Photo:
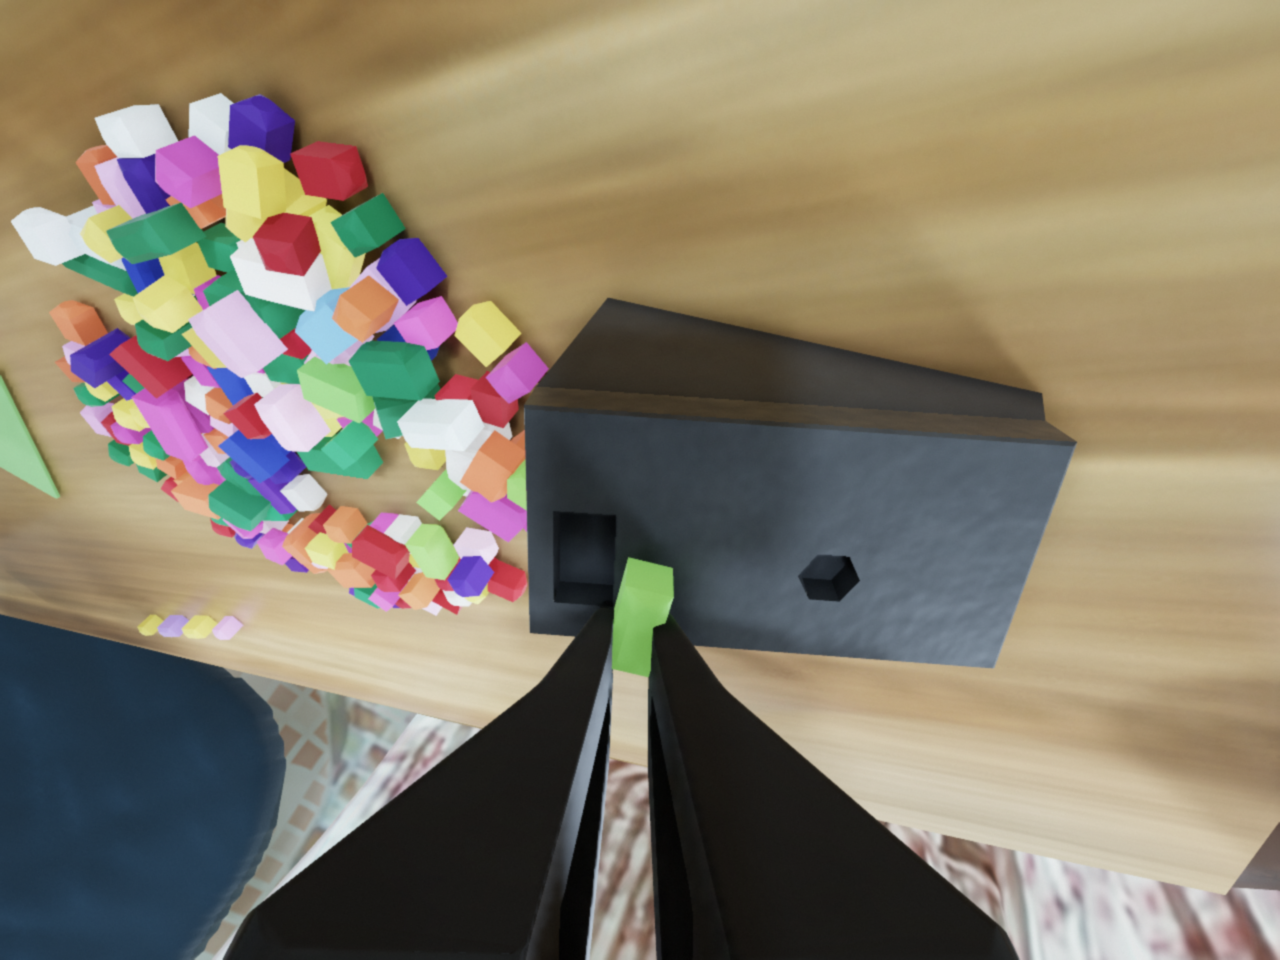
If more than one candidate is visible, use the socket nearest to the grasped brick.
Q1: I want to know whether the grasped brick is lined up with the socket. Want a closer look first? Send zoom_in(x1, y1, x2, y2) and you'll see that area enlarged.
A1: zoom_in(470, 440, 790, 760)
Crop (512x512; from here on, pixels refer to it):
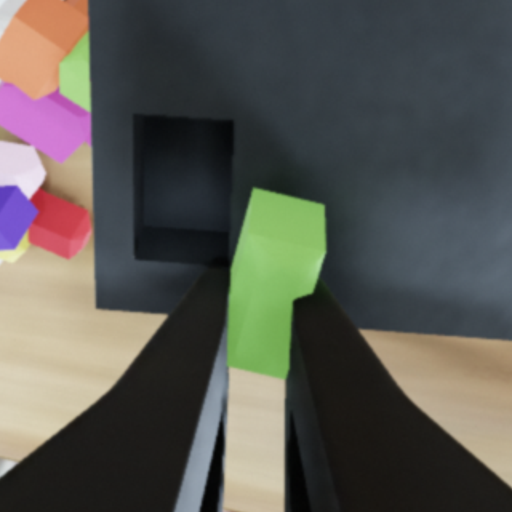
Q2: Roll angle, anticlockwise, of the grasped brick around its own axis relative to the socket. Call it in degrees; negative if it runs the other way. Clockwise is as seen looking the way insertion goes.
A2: -11
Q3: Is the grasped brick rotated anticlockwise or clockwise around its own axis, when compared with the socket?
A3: clockwise
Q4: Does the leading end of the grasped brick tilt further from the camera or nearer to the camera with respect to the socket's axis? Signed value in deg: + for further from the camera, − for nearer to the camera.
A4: 4
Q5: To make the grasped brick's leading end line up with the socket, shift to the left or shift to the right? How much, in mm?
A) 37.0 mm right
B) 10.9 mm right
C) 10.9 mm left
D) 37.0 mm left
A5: C
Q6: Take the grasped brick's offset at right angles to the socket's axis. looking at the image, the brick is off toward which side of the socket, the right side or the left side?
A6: the right side
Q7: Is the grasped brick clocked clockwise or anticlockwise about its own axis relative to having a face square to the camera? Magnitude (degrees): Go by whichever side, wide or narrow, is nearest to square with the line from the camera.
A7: clockwise, 11°
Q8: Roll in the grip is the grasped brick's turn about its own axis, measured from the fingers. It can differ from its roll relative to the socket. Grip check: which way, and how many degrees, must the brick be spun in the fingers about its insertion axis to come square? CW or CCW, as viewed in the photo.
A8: CCW 12°
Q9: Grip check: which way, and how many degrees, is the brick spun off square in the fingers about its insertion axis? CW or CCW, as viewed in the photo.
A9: CW 12°
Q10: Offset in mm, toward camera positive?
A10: -4.9 mm
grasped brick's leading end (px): (270, 258)
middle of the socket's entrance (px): (182, 192)
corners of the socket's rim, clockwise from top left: (133, 113), (234, 120), (228, 266), (133, 259)
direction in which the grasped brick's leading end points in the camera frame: [0.04, -0.36, 0.93]
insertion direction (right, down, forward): [0.05, -0.42, 0.90]
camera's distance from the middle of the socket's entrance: 11.7 cm
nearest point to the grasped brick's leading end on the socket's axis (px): (178, 206)
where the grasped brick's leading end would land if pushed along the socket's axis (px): (272, 243)
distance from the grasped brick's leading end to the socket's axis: 11.9 mm
